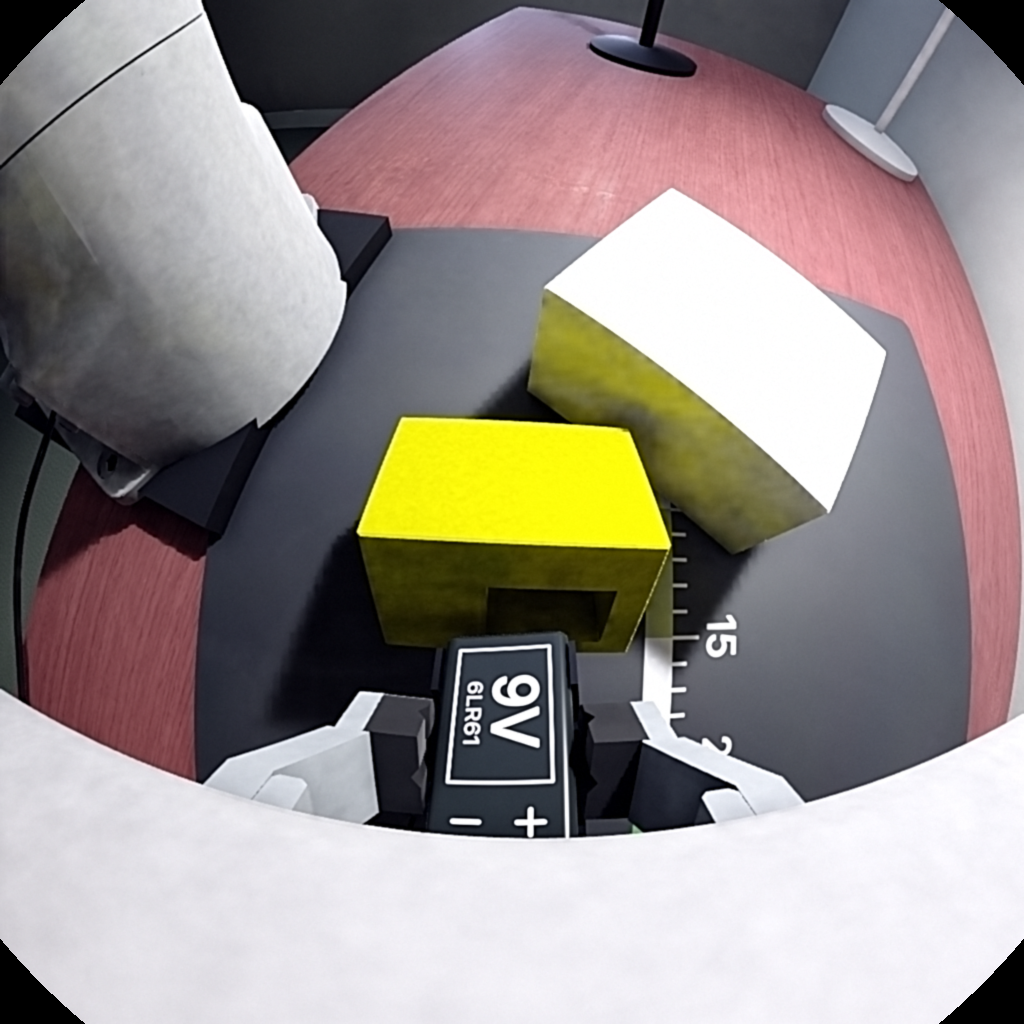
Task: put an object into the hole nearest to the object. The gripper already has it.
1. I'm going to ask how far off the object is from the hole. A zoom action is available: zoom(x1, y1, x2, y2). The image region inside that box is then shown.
zoom(290, 490, 740, 940)
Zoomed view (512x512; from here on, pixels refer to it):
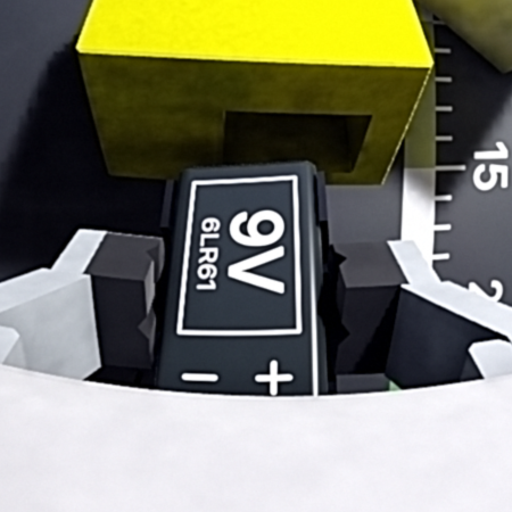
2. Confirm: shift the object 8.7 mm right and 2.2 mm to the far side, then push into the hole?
No. Roll the object 11 deg clockwise, as seen from its tail end. Then make that move, and slide it straight in.
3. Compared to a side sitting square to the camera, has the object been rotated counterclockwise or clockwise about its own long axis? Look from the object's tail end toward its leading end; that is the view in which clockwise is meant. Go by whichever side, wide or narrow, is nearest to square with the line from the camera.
Counterclockwise
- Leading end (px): [252, 184]
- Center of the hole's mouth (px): [293, 145]
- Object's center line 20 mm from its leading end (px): [250, 276]
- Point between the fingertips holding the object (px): [245, 271]
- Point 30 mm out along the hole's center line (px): [300, 273]
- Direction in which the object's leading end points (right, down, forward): [0.02, -0.65, 0.76]
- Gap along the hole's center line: 11.3 mm
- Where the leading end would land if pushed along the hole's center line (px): [252, 140]
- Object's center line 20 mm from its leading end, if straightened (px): [251, 276]
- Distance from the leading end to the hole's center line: 9.0 mm
